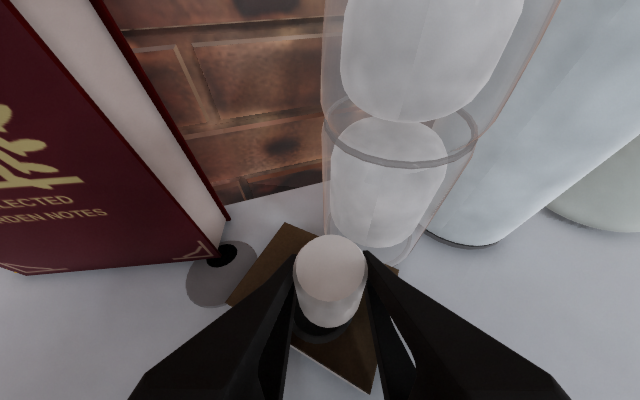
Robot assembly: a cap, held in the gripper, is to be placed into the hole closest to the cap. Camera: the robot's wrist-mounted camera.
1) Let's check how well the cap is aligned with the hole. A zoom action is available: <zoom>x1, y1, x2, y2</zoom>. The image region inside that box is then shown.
<zoom>270, 250, 410, 390</zoom>
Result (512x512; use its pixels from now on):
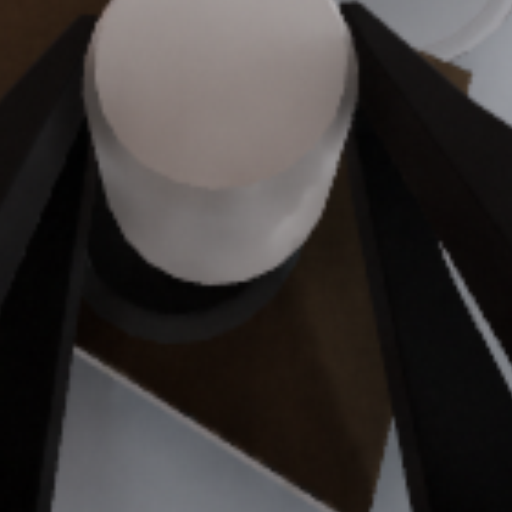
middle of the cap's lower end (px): (217, 145)
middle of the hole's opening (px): (182, 174)
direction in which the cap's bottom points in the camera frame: [0.02, 0.72, 0.69]
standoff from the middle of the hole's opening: 10 mm
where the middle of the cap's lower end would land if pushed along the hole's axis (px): (216, 164)

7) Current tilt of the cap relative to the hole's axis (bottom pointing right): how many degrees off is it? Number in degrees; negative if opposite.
0

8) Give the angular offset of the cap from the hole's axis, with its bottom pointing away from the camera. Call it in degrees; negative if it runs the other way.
-4

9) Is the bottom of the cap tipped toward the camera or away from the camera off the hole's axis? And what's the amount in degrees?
4° toward

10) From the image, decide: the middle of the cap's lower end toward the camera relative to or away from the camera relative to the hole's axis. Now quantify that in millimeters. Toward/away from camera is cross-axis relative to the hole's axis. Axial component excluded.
2 mm away
